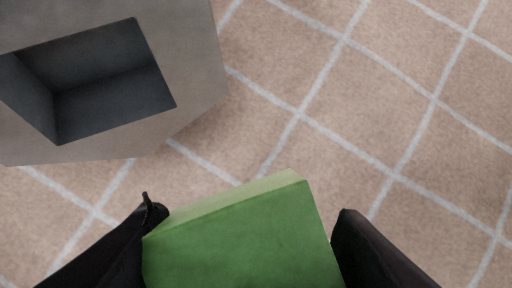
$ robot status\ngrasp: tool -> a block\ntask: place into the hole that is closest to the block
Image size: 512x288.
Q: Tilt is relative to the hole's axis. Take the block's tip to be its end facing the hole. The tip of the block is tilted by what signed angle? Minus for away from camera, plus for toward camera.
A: +25°
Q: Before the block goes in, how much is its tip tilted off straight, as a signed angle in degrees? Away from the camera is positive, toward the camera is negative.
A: -25°
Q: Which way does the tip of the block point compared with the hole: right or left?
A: Left
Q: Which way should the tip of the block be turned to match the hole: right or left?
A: Right
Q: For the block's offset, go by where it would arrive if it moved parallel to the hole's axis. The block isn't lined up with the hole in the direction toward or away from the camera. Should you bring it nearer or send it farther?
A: Nearer
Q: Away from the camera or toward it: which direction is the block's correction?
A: Toward the camera.
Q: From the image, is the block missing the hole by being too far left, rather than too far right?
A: No
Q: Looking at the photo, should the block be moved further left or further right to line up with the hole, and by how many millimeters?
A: Further left, 25 mm
